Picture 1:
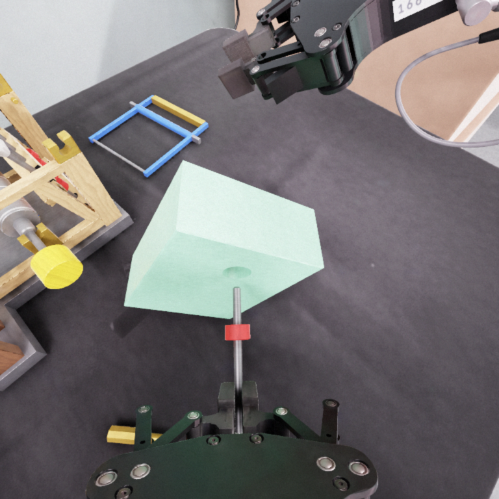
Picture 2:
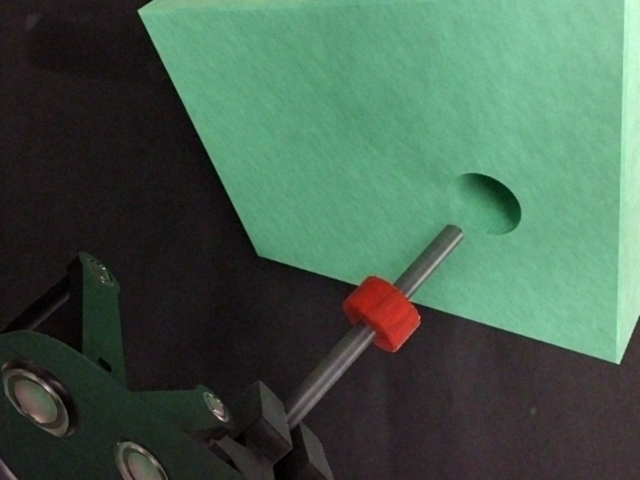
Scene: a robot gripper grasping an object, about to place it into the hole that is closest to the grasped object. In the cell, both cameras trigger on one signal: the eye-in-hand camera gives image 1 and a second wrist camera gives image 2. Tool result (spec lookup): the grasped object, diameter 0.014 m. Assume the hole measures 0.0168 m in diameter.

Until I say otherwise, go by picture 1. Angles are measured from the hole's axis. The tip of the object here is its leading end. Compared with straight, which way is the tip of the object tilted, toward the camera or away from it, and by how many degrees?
Toward the camera, 14°
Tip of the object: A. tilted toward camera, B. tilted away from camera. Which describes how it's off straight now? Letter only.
A
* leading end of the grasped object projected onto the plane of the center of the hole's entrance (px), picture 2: x=472, y=207
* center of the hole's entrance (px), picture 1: x=236, y=272
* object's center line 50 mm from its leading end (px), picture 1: x=238, y=380
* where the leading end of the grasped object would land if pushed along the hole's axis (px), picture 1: x=236, y=274
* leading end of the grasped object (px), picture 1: x=236, y=286
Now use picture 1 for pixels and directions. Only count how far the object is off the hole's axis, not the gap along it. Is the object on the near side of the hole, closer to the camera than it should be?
No
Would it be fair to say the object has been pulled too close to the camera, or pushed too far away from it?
pushed
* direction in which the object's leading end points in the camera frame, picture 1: [-0.03, -0.97, 0.25]
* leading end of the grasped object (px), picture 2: x=457, y=229
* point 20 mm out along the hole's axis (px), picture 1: x=237, y=306
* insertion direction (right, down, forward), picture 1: [-0.04, -0.88, 0.48]
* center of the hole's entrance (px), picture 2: x=483, y=204
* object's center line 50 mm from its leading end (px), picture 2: x=294, y=409
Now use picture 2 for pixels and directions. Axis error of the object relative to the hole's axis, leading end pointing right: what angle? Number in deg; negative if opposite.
+7
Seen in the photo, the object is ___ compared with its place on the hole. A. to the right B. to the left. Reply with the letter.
B
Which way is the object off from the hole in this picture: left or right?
left
